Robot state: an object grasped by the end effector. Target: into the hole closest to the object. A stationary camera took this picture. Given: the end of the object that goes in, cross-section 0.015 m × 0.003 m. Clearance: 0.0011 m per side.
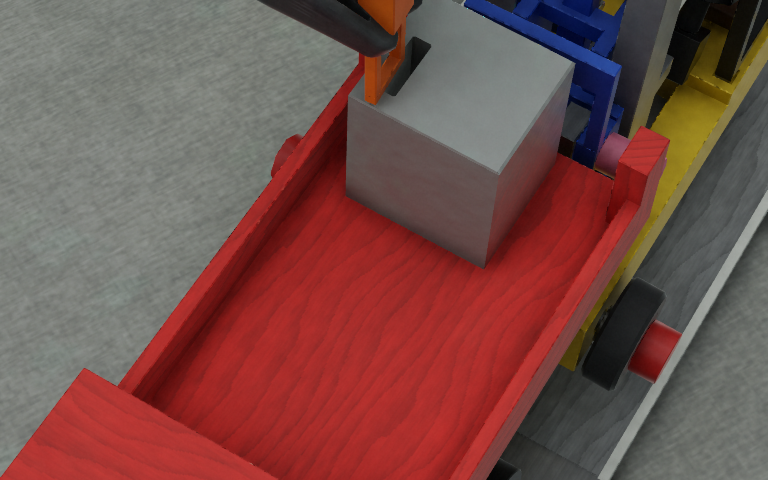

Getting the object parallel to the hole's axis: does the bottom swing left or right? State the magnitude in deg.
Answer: left, 1°
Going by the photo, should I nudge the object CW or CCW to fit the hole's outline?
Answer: Nudge it 4° CW.
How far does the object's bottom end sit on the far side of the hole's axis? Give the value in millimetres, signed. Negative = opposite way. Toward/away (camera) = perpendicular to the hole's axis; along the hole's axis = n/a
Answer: -4.7
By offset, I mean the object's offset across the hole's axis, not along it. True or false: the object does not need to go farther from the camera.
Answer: False
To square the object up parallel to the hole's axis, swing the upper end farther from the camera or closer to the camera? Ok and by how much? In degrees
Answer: closer, 1°
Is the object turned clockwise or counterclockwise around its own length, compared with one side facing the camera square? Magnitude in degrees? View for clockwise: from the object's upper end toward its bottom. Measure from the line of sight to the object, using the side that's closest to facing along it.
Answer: clockwise, 26°
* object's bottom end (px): (384, 79)
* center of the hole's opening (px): (404, 66)
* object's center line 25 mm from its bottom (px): (385, 13)
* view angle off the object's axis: 35°
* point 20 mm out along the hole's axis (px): (407, 15)
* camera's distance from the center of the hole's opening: 45.3 cm
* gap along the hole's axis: 0.9 mm
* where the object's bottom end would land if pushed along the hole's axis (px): (384, 81)
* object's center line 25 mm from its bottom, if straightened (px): (388, 15)
